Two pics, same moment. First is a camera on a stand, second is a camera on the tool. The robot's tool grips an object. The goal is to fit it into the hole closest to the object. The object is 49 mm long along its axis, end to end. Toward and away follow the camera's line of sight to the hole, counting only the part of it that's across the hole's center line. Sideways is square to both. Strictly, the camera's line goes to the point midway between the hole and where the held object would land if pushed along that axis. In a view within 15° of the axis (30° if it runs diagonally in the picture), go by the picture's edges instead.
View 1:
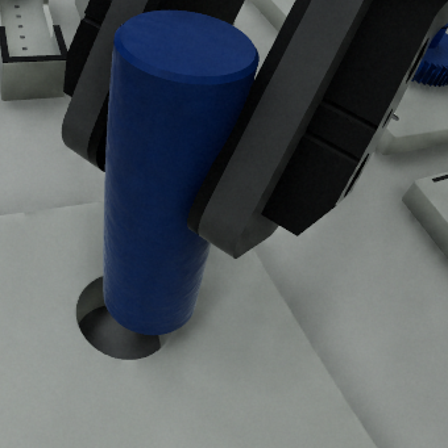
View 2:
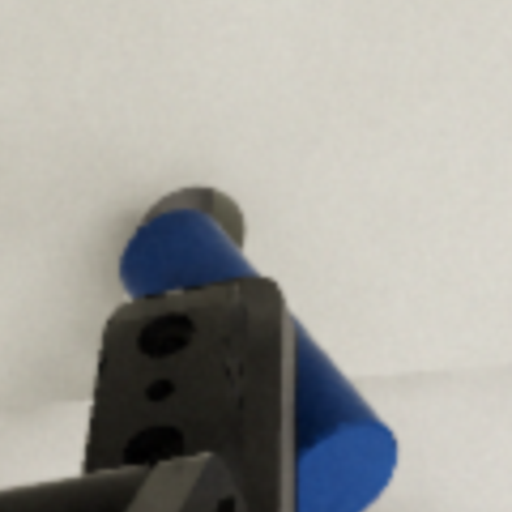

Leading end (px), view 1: (149,296)
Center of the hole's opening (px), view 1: (125,314)
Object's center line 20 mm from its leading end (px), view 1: (159,219)
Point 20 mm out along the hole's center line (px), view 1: (142,251)
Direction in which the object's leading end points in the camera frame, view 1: [-0.24, 0.79, 0.56]
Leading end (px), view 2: (171,257)
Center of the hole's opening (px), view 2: (190,241)
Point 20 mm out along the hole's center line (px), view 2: (244,306)
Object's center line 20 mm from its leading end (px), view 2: (232,337)
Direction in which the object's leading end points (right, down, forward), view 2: [-0.45, -0.54, 0.72]
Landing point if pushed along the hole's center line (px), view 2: (162,245)
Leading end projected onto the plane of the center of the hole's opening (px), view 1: (146,306)

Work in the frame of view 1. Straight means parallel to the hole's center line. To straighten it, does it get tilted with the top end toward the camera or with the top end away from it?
Top toward

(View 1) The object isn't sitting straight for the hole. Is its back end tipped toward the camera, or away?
Away

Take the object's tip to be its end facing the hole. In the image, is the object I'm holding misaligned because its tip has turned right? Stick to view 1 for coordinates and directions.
Yes

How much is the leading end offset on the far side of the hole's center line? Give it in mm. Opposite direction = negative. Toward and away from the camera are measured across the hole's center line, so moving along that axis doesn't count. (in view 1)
3

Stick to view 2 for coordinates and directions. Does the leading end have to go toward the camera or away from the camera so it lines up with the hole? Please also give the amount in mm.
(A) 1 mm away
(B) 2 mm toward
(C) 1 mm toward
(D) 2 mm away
D

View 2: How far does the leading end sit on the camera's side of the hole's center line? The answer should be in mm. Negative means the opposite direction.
2

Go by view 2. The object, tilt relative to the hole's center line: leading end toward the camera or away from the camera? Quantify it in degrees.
7 degrees toward
